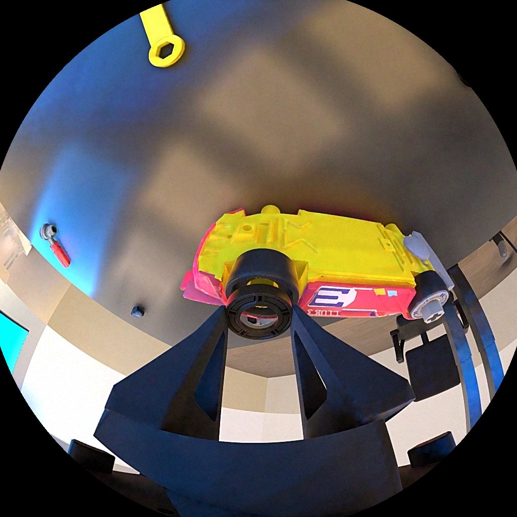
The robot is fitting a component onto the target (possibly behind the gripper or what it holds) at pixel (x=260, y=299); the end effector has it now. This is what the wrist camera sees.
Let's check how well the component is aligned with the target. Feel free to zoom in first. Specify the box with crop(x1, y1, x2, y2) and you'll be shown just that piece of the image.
crop(220, 260, 320, 360)
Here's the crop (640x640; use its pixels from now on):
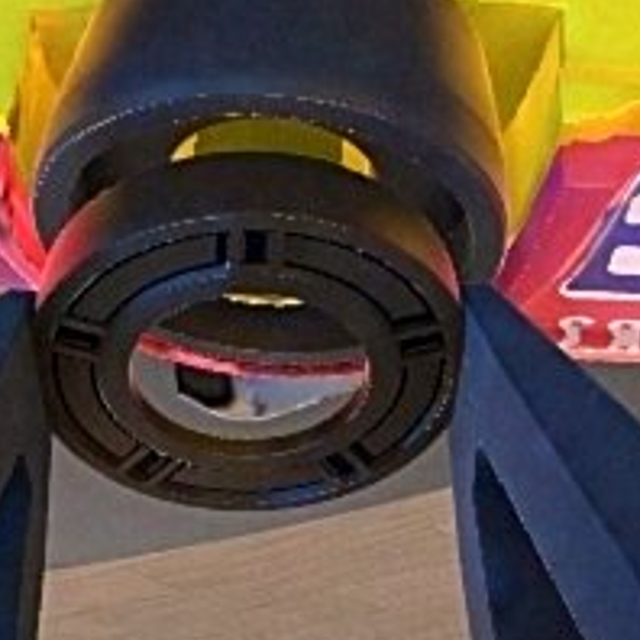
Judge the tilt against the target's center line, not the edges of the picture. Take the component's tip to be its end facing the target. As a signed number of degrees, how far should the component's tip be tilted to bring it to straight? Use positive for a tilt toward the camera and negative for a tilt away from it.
+15°
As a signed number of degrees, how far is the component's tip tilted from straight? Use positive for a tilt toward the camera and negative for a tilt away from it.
-15°
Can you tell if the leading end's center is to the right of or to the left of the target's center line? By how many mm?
Left, 0.5 mm
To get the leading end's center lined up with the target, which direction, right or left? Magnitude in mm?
Right, 0.5 mm
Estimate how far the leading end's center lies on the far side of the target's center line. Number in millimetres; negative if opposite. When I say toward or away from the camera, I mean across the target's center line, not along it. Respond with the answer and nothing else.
-2.0
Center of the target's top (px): (261, 252)
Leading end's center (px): (248, 314)
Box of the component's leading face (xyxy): [38, 148, 456, 445]
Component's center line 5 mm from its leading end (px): (248, 353)
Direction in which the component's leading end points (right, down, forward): [-0.01, -0.49, 0.87]
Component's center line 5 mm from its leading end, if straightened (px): (242, 361)
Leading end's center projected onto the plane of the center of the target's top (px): (257, 240)
